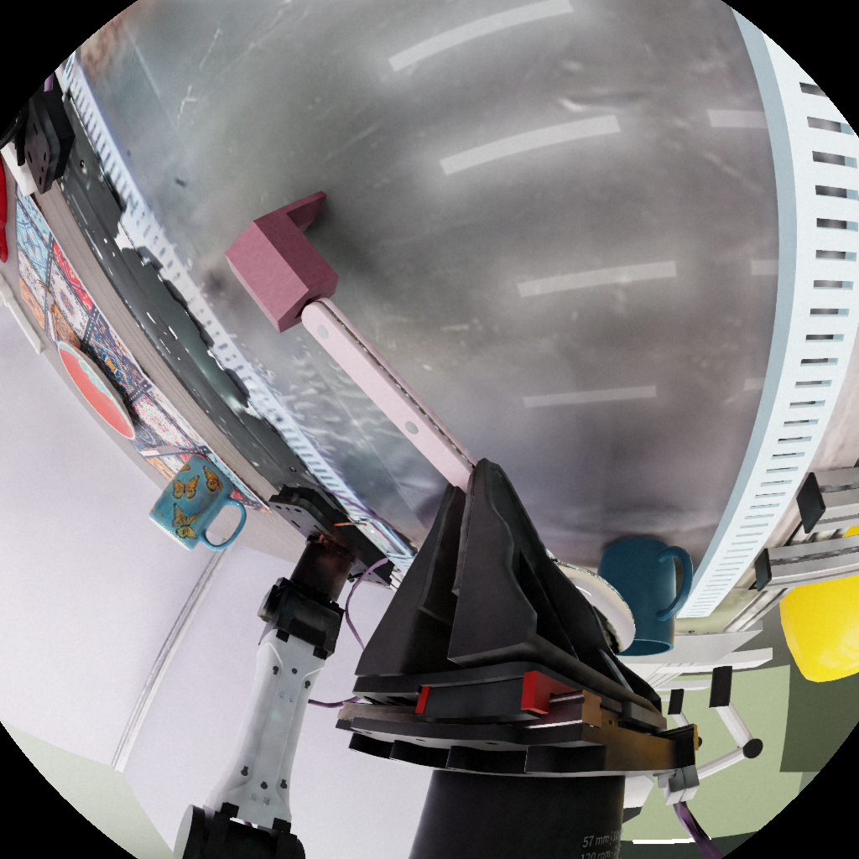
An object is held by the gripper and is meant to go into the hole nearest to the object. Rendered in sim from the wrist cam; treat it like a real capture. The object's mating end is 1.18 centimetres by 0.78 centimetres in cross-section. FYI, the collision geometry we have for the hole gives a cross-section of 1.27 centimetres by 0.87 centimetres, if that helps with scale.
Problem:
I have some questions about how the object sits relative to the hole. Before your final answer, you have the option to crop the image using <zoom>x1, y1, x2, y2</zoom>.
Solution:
<zoom>260, 260, 420, 420</zoom>
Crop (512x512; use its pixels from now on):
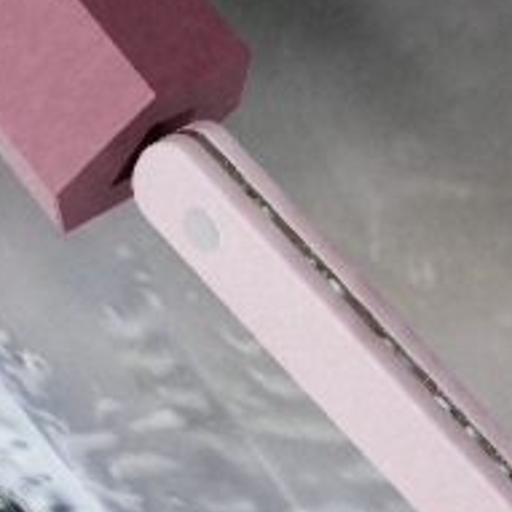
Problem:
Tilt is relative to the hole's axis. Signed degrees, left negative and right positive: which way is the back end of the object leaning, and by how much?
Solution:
+3°
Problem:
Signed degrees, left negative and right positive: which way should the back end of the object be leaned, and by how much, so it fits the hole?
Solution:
-3°
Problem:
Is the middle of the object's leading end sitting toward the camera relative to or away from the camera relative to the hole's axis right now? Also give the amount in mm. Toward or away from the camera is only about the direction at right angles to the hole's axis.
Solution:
Toward, 9 mm
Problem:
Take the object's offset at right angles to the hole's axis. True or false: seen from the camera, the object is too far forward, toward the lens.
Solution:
True
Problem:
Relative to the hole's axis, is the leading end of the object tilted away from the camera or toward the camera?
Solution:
Away
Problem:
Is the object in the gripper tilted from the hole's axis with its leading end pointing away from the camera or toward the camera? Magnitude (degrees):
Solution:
Away, 3 deg
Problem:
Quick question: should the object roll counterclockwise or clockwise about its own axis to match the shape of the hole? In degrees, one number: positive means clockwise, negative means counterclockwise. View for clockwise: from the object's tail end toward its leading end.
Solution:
1
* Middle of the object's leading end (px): (159, 145)
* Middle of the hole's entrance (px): (153, 146)
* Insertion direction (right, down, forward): [-0.62, -0.76, -0.21]
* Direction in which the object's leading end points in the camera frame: [-0.67, -0.73, -0.17]
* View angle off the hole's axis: 75 deg
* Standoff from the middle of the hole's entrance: 3 mm
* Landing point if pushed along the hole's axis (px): (144, 127)
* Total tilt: 4 deg
